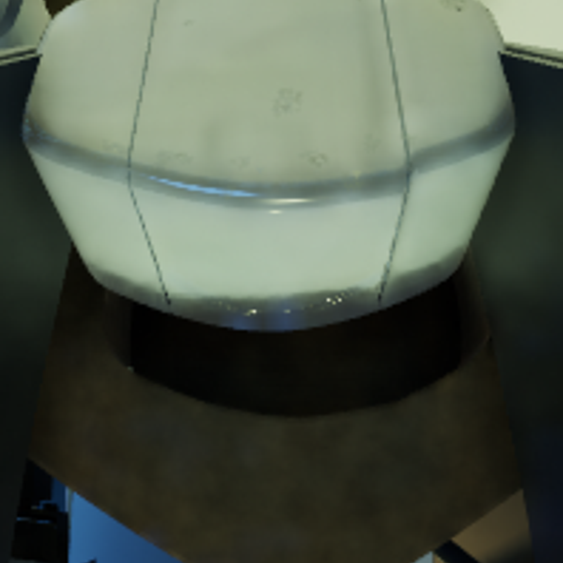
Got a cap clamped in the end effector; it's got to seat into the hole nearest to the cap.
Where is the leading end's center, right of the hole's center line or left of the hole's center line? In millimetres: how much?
left, 3.2 mm

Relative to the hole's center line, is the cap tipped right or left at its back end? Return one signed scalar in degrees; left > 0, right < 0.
1

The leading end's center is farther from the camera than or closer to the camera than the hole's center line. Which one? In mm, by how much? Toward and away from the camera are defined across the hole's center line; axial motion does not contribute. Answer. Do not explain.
farther, 8.0 mm

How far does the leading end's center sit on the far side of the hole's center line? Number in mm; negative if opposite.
8.0

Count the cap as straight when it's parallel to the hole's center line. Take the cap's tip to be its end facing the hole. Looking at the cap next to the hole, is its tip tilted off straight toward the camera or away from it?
Its tip is tilted off toward the camera.

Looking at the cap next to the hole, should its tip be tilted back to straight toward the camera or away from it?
Its tip should be tilted back away from the camera.

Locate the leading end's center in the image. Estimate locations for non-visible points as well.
(273, 211)

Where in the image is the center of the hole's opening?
(298, 286)

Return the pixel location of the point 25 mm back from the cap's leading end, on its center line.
(266, 68)

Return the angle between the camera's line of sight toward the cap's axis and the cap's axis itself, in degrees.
31°

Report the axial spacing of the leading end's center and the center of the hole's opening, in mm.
4.1 mm

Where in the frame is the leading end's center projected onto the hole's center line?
(299, 274)

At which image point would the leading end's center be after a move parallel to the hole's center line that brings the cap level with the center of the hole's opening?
(273, 225)
